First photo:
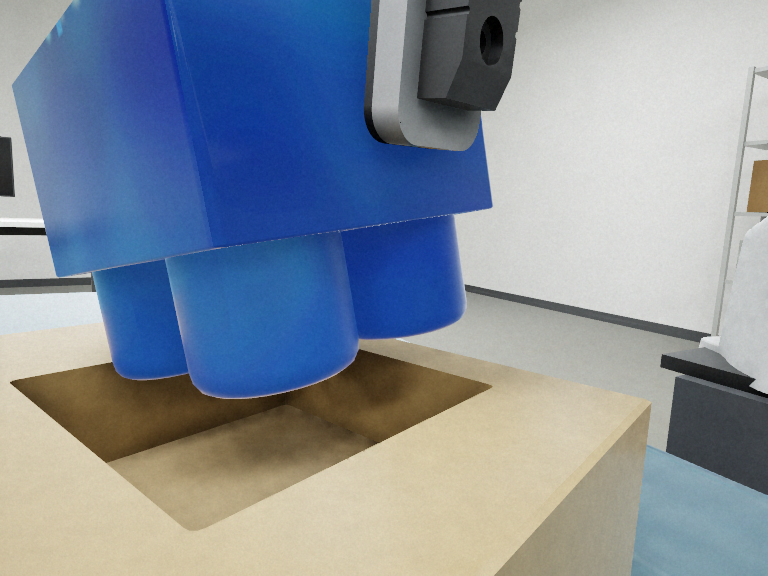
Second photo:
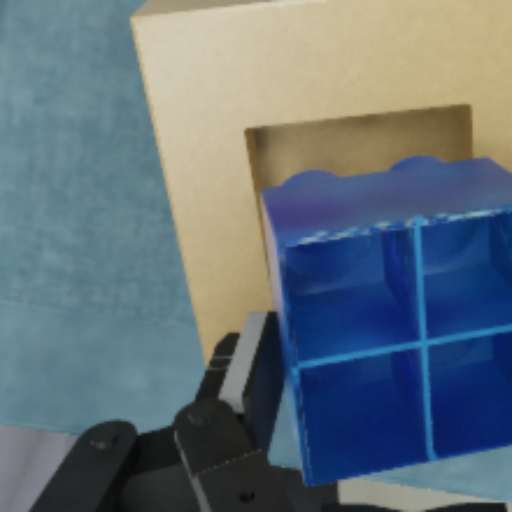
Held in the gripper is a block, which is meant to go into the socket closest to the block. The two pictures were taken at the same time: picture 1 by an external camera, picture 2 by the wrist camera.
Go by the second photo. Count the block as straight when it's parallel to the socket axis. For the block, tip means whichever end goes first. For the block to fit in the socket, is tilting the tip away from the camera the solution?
No

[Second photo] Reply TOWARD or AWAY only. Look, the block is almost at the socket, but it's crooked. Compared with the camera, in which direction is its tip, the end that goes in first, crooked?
AWAY

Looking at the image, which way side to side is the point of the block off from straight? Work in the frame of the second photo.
Left

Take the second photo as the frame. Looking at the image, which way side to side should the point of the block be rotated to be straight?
Right

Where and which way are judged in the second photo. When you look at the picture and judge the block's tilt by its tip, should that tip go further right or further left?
The tip should go further right.

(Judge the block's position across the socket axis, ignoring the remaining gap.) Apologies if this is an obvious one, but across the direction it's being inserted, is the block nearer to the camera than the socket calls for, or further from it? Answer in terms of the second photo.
further

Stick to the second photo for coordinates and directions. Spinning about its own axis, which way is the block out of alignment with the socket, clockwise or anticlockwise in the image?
It's out clockwise.

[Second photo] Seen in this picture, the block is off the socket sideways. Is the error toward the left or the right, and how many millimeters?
Toward the left, 1.1 mm

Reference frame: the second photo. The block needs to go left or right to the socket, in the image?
Right

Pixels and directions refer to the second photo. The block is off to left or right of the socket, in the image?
Left
